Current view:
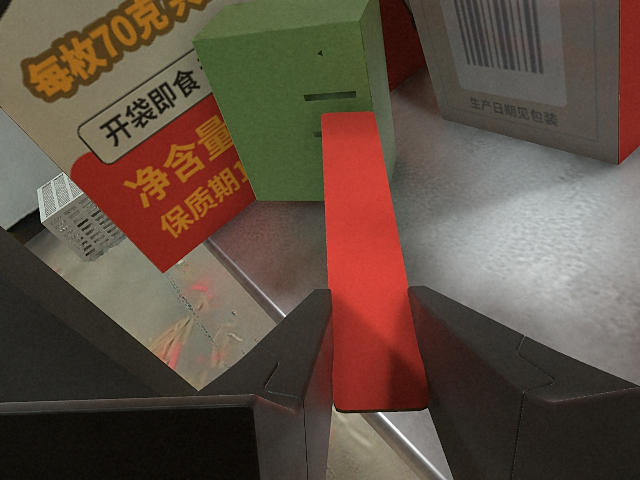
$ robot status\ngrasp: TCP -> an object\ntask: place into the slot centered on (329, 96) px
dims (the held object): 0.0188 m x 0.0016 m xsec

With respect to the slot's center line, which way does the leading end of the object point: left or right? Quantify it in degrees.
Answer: Left, 14°
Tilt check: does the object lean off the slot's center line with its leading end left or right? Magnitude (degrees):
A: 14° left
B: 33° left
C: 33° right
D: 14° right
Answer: A
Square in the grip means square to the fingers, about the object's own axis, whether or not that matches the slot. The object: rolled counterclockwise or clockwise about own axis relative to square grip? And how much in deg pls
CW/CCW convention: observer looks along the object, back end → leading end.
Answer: 0°
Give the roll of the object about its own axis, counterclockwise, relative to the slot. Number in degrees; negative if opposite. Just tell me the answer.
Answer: -11
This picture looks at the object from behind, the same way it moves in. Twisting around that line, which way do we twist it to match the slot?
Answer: Counterclockwise.
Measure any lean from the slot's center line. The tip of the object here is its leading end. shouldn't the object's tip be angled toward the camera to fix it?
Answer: yes
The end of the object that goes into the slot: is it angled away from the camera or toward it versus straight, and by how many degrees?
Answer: Away from the camera, 6°
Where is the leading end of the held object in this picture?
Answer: (347, 114)
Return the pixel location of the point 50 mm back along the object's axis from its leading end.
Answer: (359, 211)
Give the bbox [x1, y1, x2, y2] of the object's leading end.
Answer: [321, 111, 374, 117]
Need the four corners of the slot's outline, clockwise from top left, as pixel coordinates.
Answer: (303, 94), (355, 90), (356, 97), (305, 101)
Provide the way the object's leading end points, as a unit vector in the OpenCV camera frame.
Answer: [-0.02, -0.73, 0.68]
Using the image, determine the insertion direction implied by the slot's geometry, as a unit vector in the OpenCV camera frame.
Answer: [0.24, -0.73, 0.64]
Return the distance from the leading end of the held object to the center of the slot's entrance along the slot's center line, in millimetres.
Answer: 7.7 mm
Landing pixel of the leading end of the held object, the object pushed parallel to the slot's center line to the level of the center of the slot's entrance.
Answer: (351, 102)
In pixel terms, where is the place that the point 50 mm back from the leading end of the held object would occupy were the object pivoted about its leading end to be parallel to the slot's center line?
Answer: (311, 211)
